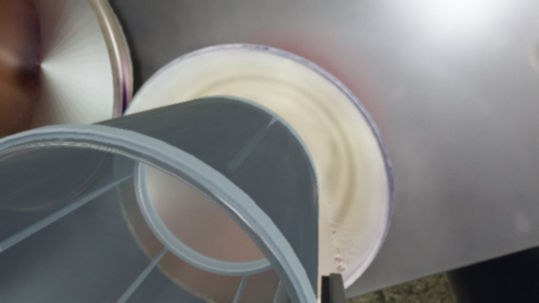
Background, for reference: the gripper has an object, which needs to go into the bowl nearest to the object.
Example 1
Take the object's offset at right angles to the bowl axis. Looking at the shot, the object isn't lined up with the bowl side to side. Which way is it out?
Left

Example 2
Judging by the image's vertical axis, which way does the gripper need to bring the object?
Down

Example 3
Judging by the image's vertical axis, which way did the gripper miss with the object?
Up
